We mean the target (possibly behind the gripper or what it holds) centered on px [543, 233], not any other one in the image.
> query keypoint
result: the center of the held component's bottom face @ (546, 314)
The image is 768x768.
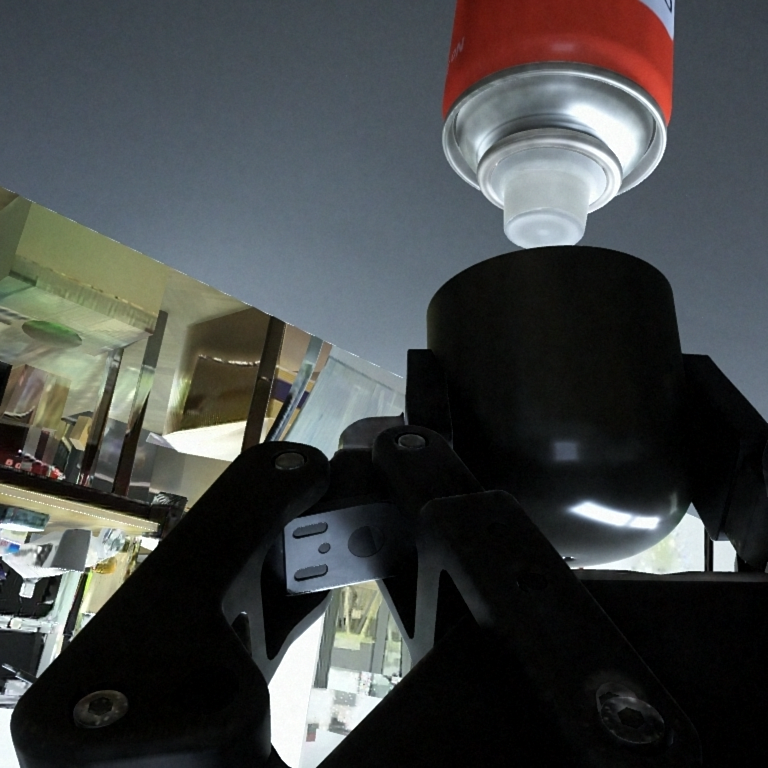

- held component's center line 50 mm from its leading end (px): (564, 542)
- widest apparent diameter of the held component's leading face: 247 px
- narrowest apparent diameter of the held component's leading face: 121 px
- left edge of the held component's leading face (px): (426, 320)
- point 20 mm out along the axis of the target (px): (536, 315)
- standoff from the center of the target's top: 18.1 mm
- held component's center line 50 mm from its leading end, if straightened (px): (528, 545)
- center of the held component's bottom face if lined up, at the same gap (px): (537, 307)
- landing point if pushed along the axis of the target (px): (552, 241)
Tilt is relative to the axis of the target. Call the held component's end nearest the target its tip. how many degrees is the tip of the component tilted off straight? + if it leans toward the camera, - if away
-5°
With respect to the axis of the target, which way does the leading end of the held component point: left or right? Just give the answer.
left
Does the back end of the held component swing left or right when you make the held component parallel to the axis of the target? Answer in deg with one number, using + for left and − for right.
+8
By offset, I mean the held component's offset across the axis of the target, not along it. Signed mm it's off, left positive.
-2.1 mm
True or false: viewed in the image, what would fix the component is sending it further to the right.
False
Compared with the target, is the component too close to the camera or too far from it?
Too far
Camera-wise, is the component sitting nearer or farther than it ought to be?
farther
